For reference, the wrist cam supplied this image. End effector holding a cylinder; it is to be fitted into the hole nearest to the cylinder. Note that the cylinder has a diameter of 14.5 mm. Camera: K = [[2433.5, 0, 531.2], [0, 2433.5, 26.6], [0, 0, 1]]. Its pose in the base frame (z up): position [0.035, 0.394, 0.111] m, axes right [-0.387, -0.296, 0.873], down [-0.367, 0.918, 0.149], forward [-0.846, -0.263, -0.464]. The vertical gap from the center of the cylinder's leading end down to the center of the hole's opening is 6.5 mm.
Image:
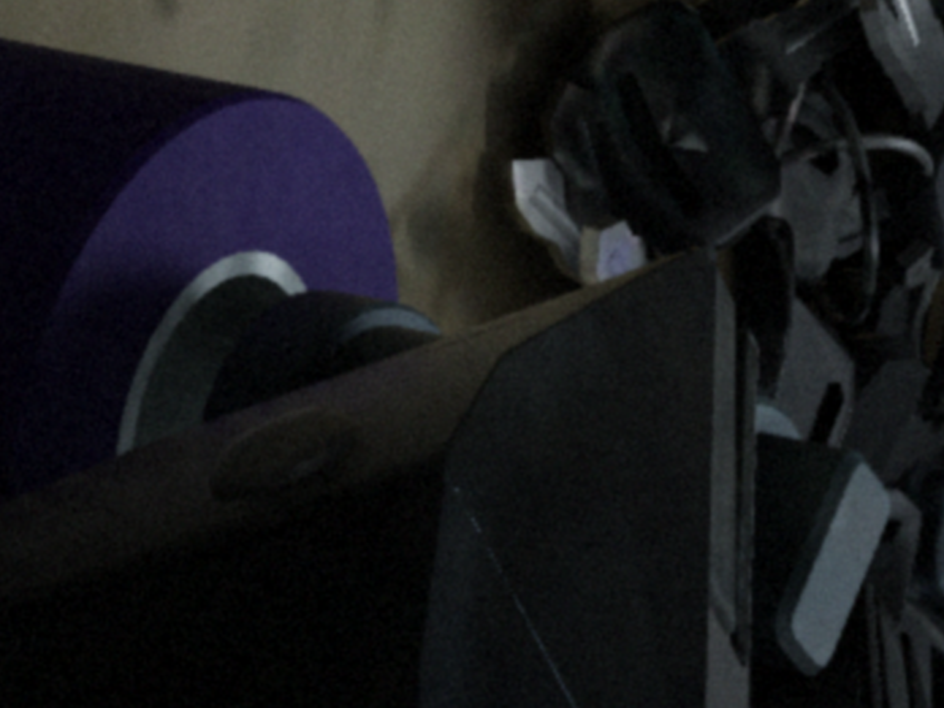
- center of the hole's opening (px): x=224, y=421
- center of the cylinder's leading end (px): x=298, y=435
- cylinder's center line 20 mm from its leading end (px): x=627, y=513
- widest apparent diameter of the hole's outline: 305 px
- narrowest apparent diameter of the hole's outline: 162 px
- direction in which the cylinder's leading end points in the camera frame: [-0.79, -0.07, 0.61]
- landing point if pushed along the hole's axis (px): x=192, y=406

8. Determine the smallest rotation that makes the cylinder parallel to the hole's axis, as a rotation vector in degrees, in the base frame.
[0, -11, 0]

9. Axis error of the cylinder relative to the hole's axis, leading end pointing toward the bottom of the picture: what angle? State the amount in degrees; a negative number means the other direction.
+1

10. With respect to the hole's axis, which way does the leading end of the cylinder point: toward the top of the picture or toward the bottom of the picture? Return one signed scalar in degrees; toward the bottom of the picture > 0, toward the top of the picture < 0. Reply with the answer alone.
+1

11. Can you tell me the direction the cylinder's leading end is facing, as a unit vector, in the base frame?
[-0.19, 0.01, -0.98]

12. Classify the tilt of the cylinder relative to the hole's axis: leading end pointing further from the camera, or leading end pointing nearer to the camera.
further

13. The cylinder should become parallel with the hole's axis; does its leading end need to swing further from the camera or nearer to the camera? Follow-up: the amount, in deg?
11° nearer

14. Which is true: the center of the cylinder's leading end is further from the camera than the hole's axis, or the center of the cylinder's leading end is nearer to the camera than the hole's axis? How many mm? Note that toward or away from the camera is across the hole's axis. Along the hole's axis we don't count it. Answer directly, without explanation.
3.3 mm nearer
